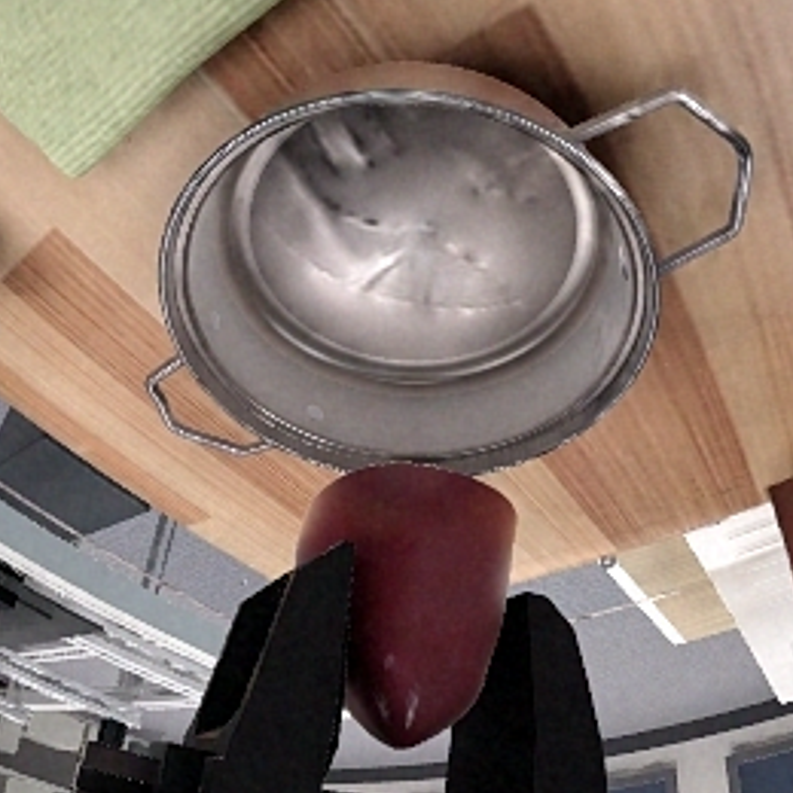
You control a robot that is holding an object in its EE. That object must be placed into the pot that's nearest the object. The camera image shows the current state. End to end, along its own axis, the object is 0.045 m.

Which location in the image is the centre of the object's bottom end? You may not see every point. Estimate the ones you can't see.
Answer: (408, 523)

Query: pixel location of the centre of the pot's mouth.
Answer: (403, 333)

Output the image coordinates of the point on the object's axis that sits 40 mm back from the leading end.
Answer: (404, 728)

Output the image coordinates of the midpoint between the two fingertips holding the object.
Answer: (410, 587)

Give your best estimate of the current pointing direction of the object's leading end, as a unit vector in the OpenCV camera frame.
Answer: [0.01, -0.71, 0.70]

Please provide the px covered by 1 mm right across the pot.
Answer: 5.3

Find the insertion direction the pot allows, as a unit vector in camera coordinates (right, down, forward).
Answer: [0.03, -0.71, 0.70]

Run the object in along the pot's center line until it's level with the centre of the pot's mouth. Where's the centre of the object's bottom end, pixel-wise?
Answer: (413, 416)

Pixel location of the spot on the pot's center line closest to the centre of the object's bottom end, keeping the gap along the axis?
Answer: (395, 446)

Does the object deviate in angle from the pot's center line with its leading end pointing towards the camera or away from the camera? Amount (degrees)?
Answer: 0 degrees

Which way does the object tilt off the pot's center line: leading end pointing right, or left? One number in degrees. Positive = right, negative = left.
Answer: -1

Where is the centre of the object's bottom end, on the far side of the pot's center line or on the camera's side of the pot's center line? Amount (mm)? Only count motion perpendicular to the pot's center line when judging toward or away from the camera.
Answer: far side, 24.2 mm

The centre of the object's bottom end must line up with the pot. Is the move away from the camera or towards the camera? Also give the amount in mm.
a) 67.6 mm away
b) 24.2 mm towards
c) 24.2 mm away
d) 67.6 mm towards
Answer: b

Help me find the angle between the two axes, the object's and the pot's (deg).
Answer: 1 degree
